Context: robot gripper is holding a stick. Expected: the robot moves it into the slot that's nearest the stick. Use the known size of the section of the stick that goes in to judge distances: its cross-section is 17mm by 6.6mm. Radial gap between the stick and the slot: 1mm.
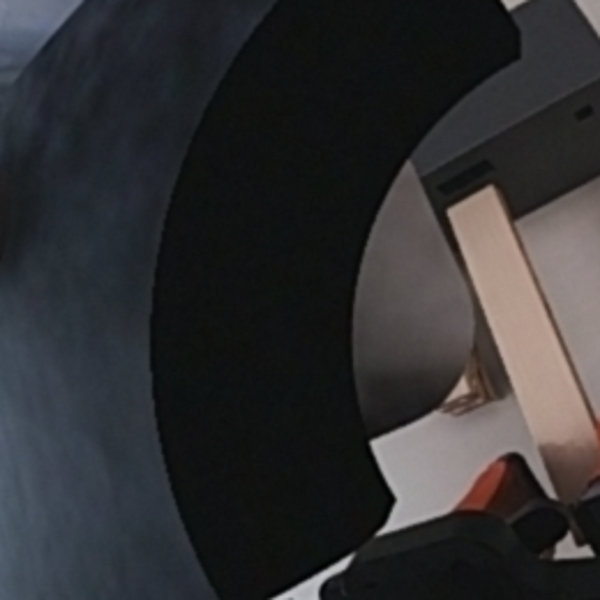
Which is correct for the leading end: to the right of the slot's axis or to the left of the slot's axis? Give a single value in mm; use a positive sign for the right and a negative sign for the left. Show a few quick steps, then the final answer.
Leading end at [473, 199], slot at [465, 178]
Gap along the axis ≈ 8.2 mm
Pushed straight in, it lands at [464, 178]
Its miss has a component of 1.3 px to the left
Scale that way ≈ 3.13 px/mm
Offset = 1.3 / 3.13 = 0.4 mm
=> -0.4
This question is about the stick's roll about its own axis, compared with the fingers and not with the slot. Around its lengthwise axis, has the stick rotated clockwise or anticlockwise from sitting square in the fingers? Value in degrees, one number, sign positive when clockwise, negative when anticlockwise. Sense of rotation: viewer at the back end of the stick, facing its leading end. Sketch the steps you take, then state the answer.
Across its leading end, its midline runs from [450, 212] to [496, 186]
Square in the fingers, that would run from [449, 212] to [496, 187]
So it's rolled about 2° anticlockwise
=> -2
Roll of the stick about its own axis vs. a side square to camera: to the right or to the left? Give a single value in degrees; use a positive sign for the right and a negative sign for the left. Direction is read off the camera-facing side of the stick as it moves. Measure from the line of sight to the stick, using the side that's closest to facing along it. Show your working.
Across its leading end, its midline runs from [450, 212] to [496, 186]
Square to the camera, that would run from [447, 209] to [498, 189]
So it's rolled about 16° to the left
=> -16
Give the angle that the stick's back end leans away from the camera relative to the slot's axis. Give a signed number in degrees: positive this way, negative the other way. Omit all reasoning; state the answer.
+1
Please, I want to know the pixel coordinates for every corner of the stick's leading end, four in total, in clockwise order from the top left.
[445, 209], [492, 183], [500, 190], [454, 215]
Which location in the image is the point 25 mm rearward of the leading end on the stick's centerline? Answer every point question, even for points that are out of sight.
[500, 268]
